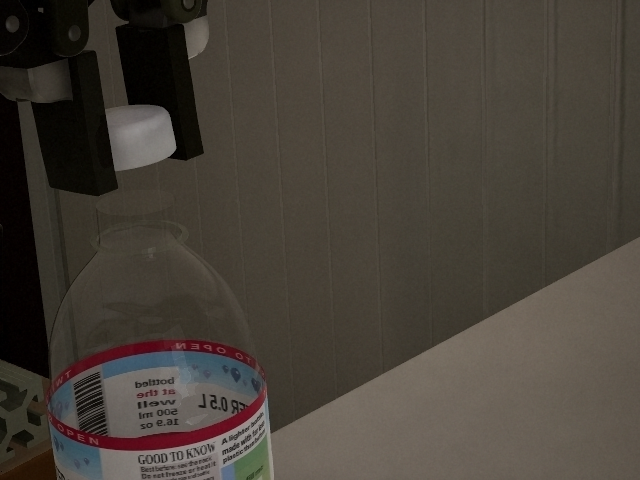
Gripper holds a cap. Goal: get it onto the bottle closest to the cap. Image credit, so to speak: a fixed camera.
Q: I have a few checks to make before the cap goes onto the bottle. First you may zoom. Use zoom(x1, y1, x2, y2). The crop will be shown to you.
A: zoom(70, 90, 220, 240)
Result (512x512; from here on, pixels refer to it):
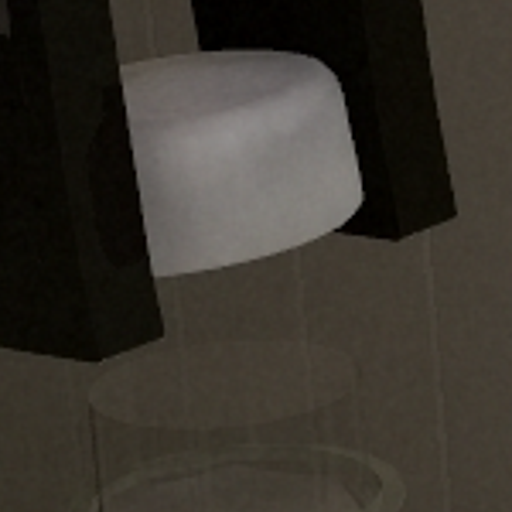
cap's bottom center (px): (190, 228)
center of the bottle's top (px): (225, 383)
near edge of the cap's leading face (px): (194, 273)
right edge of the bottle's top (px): (363, 370)
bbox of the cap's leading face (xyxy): [16, 178, 362, 281]
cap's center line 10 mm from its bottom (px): (169, 110)
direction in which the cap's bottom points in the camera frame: [0.13, 0.94, 0.32]
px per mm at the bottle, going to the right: 12.3
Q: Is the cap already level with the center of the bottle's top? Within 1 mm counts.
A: no
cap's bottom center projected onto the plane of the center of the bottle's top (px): (205, 380)
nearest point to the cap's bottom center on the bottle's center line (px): (210, 231)
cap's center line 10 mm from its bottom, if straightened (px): (178, 110)
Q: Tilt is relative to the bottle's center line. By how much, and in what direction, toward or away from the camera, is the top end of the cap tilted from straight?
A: 2.1° away from the camera
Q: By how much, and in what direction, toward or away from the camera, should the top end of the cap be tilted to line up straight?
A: 2.1° toward the camera
